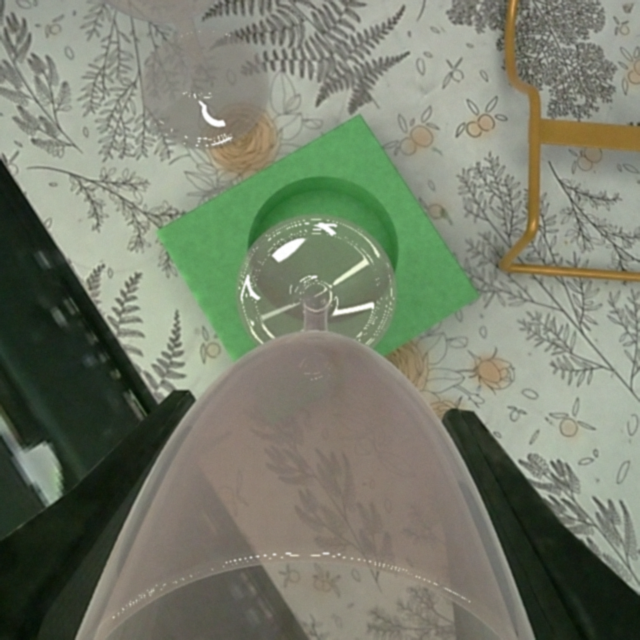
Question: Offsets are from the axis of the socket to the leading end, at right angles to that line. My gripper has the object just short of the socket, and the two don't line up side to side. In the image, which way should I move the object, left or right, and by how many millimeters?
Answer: Right, 3.5 mm

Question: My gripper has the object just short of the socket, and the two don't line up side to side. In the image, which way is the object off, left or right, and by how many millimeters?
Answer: Left, 3.5 mm

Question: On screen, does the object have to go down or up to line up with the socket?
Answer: Up

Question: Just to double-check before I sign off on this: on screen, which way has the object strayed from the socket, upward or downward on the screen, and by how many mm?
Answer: Downward, 24.9 mm

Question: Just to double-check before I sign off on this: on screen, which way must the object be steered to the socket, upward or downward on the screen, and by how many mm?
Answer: Upward, 24.9 mm

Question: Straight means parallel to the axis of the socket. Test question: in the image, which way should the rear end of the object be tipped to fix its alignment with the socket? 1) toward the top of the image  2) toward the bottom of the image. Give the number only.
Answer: 1

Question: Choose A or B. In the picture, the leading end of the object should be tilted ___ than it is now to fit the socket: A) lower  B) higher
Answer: A

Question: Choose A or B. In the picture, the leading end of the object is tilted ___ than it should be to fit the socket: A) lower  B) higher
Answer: B
